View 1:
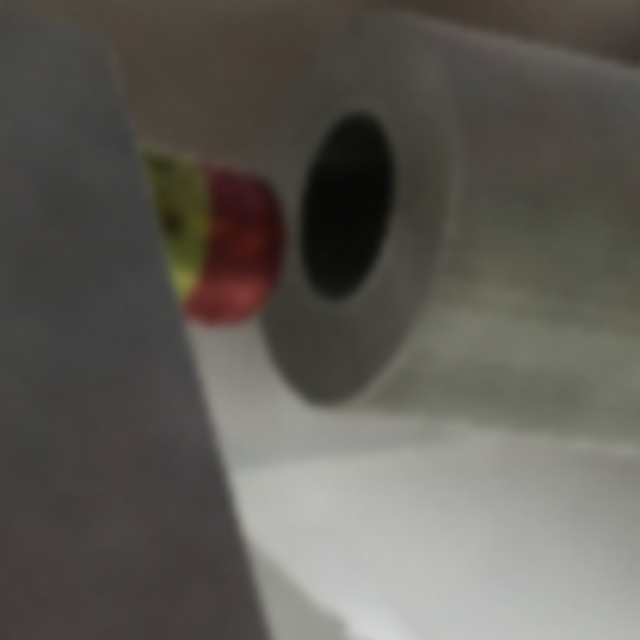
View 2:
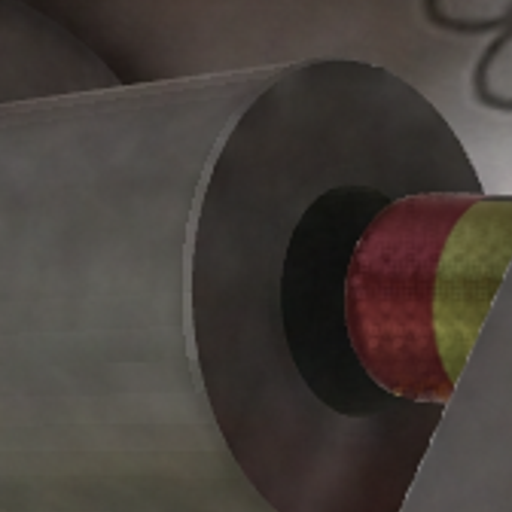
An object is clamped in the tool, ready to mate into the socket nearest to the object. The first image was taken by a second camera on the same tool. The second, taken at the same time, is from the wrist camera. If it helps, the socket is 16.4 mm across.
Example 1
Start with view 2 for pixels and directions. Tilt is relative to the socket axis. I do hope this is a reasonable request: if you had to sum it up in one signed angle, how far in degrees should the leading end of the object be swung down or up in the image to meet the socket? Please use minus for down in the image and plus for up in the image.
-5°

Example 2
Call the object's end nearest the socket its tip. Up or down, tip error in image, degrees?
Up 5°

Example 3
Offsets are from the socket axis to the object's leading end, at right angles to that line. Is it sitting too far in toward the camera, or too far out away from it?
Too far in toward the camera

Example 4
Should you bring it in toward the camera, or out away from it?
Out away from it
